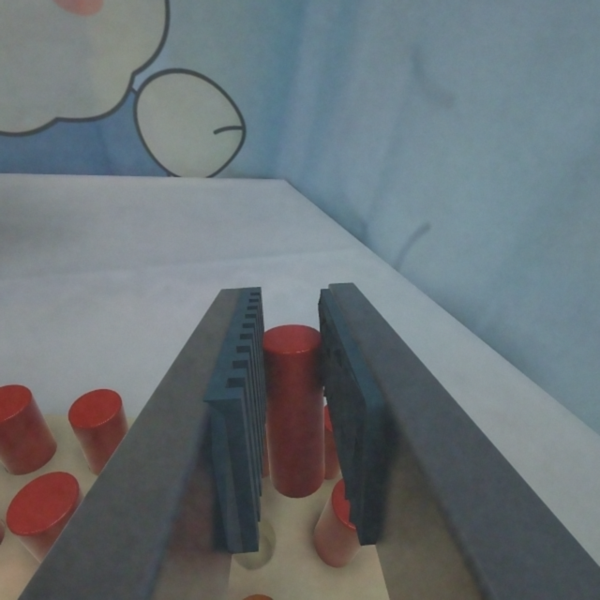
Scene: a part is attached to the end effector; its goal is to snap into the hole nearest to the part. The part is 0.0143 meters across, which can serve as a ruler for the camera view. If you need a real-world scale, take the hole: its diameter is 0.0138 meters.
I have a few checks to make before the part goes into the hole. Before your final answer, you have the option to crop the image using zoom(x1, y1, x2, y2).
zoom(70, 240, 430, 600)
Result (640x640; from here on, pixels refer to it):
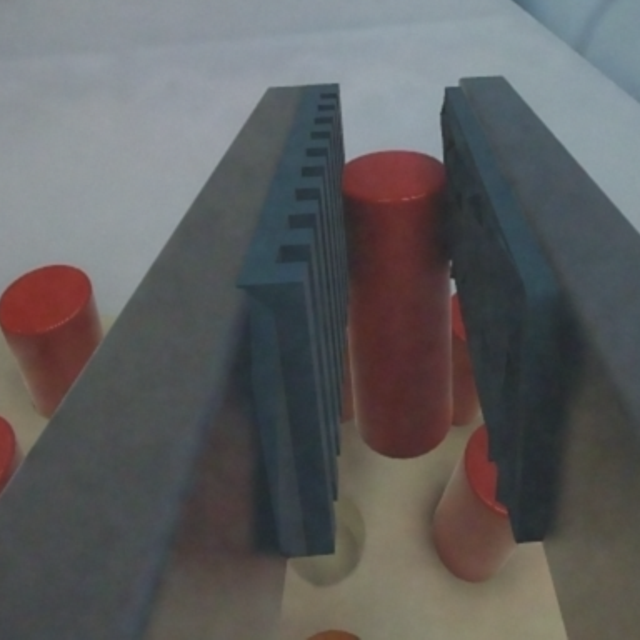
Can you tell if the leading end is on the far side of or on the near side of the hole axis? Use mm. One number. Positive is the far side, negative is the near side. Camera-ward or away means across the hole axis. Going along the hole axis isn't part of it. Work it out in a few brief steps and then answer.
Leading end at (403,417), hole at (326,535)
Gap along the axis ≈ 36.2 mm
Pushed straight in, it lands at (374,513)
Its miss has a component of 34.9 px to the far side
Scale that way ≈ 6.46 px/mm
Offset = 34.9 / 6.46 = 5.4 mm
Answer: 5.4
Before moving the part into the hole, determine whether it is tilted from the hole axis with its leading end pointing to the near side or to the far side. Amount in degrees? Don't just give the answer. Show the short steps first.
Leading end at (403,417)
30 mm back along its center line: (395,242)
If it were straight, that would be at (441,292)
The difference has a component of 44.7 px to the far side
At about 6.38 px/mm, that's 44.7 / 6.38 = 7.0 mm
Its tail end leans asin(7.0 / 30) = 13° that way, so its leading end points to the near side
Answer: near side, 13°
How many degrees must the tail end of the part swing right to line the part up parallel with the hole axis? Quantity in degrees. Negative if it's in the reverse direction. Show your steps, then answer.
Leading end at (403,417)
30 mm back along its center line: (395,242)
If it were straight, that would be at (441,292)
The difference has a component of 56.9 px left
At about 8.06 px/mm, that's 56.9 / 8.06 = 7.1 mm
Its tail end leans asin(7.1 / 30) = 14° that way, so its leading end points right
Answer: 14
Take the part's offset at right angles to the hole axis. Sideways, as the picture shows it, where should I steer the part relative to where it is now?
Further left
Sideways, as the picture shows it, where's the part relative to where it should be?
Too far right
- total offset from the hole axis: 9.2 mm
